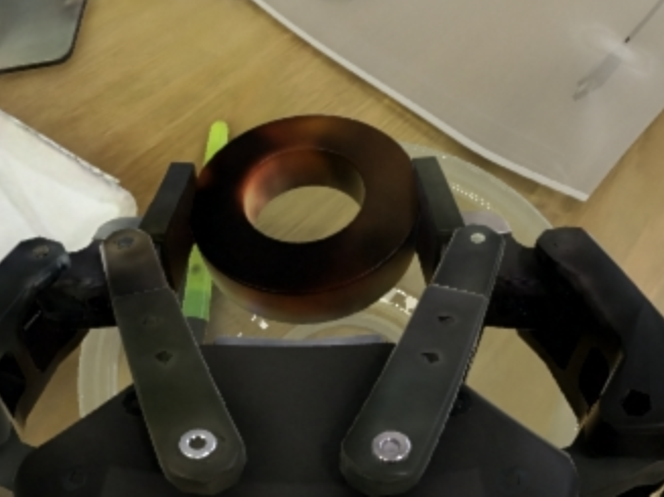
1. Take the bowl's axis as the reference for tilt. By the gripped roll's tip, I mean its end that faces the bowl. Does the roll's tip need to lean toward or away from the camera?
It needs to lean away from the camera.
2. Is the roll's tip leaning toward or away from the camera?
It's leaning toward the camera.
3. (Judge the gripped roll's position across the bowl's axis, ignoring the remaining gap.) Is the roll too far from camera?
Yes
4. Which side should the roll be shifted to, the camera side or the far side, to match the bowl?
The camera side, 34 mm.
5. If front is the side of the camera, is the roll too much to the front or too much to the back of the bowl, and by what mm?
Too much to the back, 34 mm.
